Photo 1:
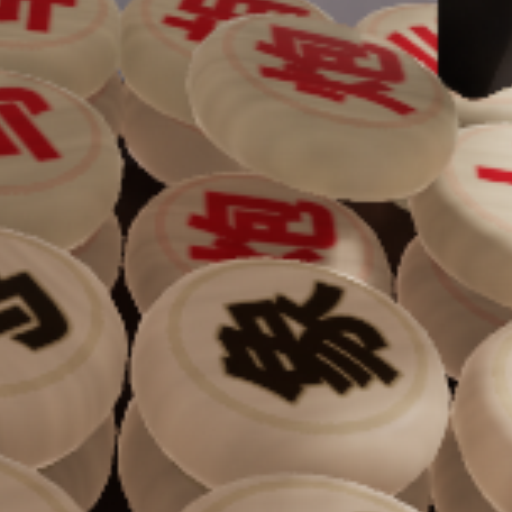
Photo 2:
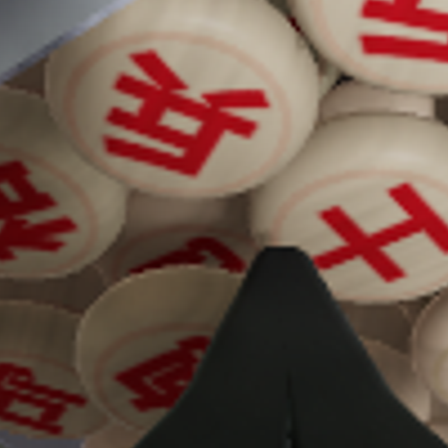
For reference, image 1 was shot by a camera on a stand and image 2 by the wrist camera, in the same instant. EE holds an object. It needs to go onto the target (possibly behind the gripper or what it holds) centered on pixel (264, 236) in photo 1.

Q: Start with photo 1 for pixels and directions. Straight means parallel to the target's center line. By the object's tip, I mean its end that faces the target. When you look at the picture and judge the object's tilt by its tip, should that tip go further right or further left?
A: The tip should go further right.
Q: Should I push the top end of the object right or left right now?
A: Left
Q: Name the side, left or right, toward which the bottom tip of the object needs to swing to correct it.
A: right
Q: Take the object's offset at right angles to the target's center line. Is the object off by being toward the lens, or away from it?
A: Away from the lens, 3.0 mm.
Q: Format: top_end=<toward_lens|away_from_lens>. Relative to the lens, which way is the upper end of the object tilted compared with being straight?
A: top_end=away_from_lens
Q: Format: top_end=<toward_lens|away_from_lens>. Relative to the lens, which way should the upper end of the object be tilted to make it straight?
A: top_end=toward_lens
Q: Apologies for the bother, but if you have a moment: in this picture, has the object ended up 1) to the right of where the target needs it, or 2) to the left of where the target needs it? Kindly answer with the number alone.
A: 1
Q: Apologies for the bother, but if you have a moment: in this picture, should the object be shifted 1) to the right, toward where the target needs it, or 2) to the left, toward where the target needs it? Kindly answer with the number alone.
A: 2
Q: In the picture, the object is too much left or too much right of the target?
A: Too much right
